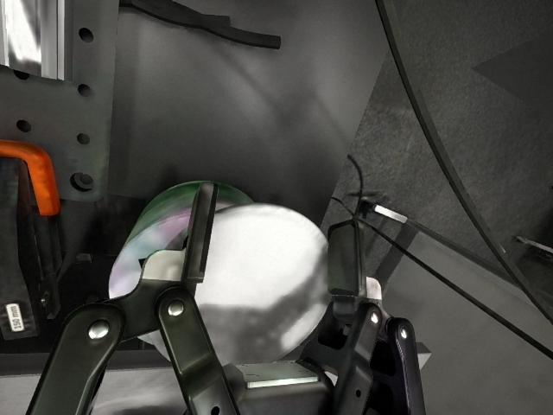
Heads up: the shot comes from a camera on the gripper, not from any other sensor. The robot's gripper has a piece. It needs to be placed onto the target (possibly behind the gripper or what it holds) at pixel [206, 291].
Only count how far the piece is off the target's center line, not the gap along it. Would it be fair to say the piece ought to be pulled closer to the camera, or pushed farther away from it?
pushed
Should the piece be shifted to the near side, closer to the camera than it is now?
No
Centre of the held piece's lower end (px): (249, 291)
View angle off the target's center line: 41 deg
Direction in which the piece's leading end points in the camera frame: [-0.34, -0.29, 0.90]
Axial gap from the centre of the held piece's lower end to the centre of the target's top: 10.6 mm
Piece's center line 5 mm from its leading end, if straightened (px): (251, 297)
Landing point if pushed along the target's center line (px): (246, 279)
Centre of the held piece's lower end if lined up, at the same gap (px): (206, 304)
